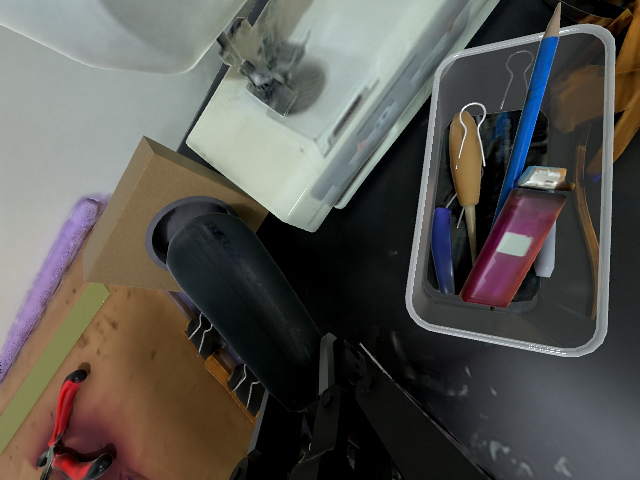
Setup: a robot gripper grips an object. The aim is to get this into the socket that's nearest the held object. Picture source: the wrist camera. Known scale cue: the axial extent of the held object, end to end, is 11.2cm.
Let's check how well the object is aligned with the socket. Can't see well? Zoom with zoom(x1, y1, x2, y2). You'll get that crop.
zoom(10, 100, 390, 480)
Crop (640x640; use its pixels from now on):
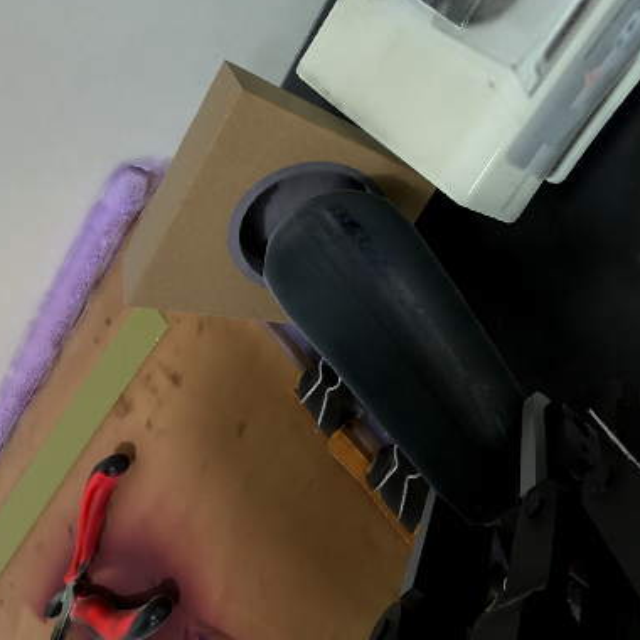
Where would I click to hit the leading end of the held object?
(322, 228)
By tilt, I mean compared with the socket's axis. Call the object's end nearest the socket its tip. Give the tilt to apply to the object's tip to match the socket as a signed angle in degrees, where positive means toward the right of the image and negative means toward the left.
+5°
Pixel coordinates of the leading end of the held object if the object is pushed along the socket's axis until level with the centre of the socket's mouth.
(313, 213)
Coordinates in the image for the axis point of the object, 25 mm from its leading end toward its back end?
(359, 277)
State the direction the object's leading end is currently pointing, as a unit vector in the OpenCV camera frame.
[-0.65, -0.70, 0.29]
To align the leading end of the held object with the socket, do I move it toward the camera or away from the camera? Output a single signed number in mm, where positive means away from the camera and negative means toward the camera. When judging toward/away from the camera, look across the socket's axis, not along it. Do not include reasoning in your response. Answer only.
8
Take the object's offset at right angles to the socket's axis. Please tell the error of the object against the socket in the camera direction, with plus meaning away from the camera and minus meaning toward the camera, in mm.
-8 mm
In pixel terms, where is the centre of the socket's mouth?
(316, 231)
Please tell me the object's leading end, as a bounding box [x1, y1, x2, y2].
[264, 186, 372, 267]
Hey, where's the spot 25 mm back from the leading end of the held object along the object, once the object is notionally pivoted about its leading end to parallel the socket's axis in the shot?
(345, 266)
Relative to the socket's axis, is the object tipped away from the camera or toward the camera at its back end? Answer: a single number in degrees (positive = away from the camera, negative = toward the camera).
22
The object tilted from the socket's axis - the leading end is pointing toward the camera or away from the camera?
toward
